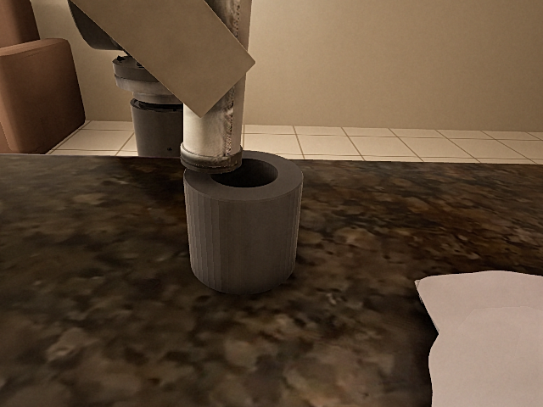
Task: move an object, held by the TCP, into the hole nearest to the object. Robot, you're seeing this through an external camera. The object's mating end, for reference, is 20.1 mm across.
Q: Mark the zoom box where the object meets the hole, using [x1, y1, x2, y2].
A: [80, 0, 350, 270]
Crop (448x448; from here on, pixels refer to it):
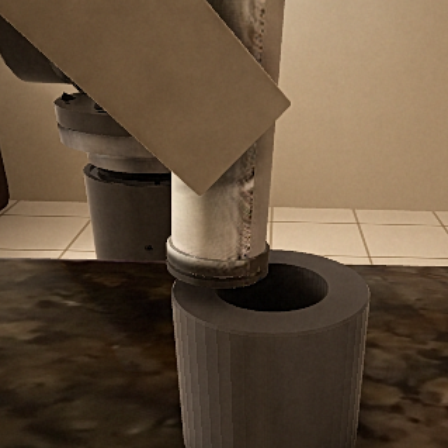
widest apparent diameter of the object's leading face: 101 px
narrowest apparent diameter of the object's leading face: 39 px
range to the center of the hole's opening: 12.2 cm
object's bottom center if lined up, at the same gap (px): (272, 274)
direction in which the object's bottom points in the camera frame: [-0.11, 0.87, 0.47]
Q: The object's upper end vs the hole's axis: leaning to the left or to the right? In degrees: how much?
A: right, 4 degrees
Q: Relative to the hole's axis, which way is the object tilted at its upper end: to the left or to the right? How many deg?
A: right, 4 degrees
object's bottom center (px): (218, 269)
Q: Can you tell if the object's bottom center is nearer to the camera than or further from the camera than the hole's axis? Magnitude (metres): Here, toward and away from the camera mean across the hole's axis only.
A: further, 0.0027 m
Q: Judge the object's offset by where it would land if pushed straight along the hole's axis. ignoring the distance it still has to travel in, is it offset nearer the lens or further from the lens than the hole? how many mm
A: further from the lens, 2.7 mm
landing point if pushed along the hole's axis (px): (218, 280)
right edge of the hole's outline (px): (329, 285)
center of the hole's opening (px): (272, 285)
